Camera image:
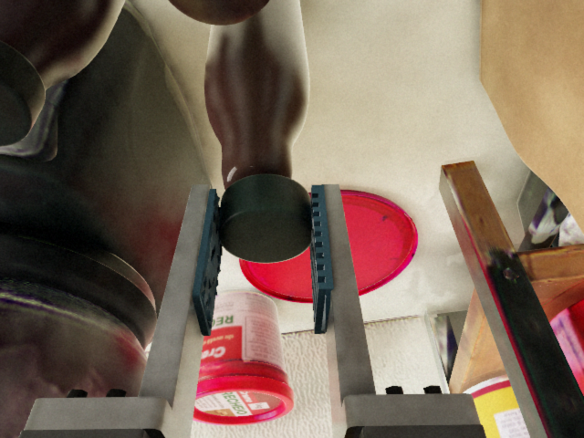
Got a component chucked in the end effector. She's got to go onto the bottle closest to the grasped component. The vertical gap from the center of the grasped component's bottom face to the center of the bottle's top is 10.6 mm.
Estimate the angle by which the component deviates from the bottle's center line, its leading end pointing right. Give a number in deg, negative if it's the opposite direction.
0.4
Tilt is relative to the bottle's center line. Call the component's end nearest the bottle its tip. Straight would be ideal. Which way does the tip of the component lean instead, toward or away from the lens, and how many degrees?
Toward the lens, 1.9°
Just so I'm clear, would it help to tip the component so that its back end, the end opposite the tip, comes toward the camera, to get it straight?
Yes
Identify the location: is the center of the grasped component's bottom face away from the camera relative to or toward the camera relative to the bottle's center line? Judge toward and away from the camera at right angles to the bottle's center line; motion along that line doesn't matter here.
Toward
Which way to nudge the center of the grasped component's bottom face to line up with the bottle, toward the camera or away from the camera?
Away
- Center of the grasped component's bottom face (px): (266, 204)
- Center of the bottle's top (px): (257, 189)
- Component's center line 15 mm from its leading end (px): (266, 239)
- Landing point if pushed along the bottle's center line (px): (265, 182)
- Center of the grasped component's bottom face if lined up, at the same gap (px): (257, 210)
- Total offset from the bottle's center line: 4.7 mm
